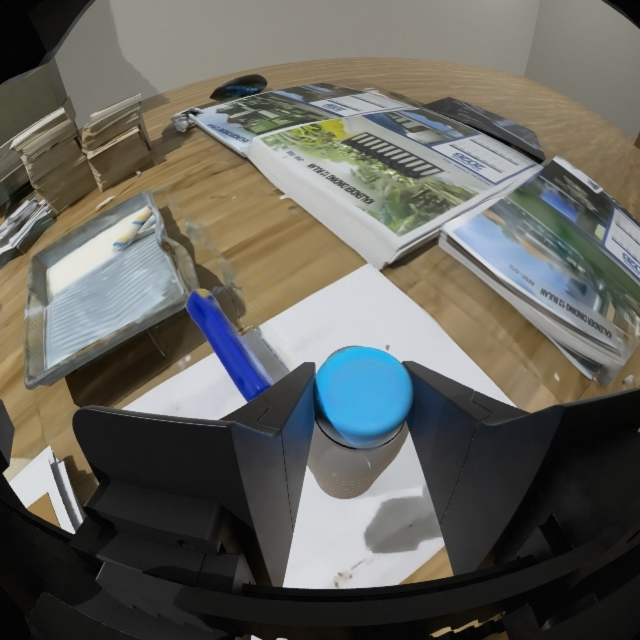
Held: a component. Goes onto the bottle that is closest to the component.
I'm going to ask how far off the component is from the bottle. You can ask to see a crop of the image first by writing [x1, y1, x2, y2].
[240, 330, 490, 580]
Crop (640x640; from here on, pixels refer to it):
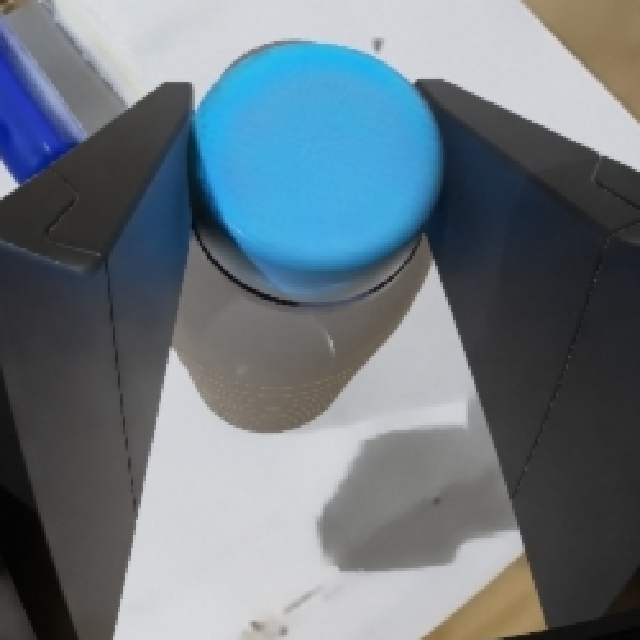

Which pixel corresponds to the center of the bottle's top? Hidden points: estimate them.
[296, 115]

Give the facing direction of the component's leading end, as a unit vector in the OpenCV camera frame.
[0.00, 0.66, 0.75]

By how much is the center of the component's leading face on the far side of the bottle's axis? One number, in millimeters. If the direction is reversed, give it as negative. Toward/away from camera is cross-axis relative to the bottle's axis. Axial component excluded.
-14

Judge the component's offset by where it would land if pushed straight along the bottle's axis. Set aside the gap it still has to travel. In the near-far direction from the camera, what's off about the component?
It's too near the camera.

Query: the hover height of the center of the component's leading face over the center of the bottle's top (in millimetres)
5 mm

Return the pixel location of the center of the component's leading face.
[305, 201]

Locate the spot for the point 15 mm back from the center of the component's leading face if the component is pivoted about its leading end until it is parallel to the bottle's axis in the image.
[318, 162]

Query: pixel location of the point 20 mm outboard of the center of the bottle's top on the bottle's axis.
[310, 50]

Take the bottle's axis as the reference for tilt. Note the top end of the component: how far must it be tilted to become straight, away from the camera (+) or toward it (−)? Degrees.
-7°

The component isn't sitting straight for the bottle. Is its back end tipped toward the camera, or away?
Away

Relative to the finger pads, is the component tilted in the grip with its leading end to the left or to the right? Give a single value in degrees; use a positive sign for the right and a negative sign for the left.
-1

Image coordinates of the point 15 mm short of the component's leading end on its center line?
[319, 148]

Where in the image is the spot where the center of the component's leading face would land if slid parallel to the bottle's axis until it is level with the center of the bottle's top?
[302, 212]

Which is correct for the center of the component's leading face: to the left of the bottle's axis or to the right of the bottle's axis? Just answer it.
right

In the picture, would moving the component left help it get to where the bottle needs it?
Yes

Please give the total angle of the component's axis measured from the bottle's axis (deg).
7°
